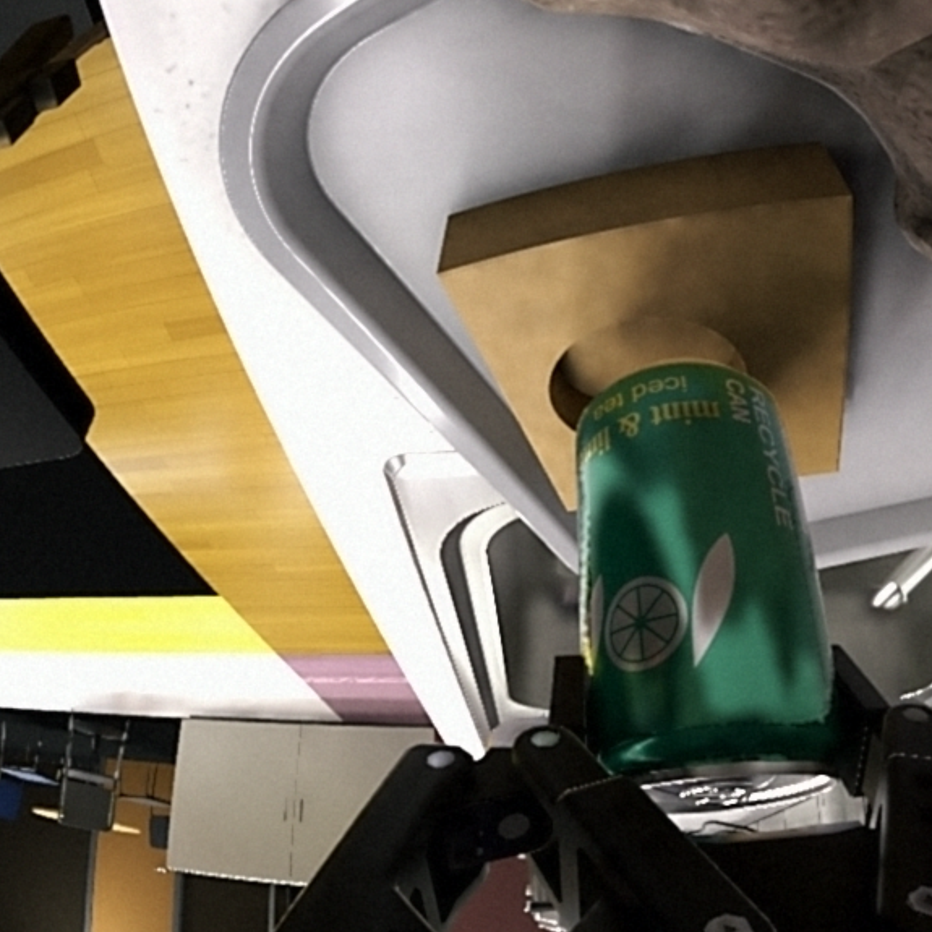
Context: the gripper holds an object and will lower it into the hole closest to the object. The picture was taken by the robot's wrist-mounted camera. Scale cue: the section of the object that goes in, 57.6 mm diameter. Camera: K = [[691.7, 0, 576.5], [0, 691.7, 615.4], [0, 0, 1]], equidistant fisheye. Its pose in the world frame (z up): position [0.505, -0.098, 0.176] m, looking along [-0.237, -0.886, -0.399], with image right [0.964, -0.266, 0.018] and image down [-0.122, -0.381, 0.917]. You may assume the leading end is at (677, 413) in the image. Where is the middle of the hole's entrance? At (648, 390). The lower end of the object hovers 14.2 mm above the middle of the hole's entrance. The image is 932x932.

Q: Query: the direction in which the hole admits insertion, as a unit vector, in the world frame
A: [0.00, 0.00, -1.00]

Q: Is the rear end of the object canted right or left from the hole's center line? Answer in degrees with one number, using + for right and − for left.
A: 0

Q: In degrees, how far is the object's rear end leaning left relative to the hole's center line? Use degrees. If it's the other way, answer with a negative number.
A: 0

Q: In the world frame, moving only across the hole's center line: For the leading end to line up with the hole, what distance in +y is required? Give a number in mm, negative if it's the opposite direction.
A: -4

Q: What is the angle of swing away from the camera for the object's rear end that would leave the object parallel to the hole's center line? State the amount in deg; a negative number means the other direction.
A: 0

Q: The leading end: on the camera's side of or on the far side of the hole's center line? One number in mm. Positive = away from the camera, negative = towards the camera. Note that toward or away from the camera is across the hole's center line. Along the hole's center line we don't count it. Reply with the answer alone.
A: -5

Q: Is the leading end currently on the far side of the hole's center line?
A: no

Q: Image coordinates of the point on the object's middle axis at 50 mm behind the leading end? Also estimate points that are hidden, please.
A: (697, 571)

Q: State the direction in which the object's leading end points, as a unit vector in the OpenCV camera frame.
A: [-0.03, -0.92, 0.40]

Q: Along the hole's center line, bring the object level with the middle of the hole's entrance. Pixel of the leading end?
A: (672, 376)

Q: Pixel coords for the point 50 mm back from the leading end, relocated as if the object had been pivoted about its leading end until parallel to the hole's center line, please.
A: (695, 571)

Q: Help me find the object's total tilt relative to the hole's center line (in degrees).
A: 0°
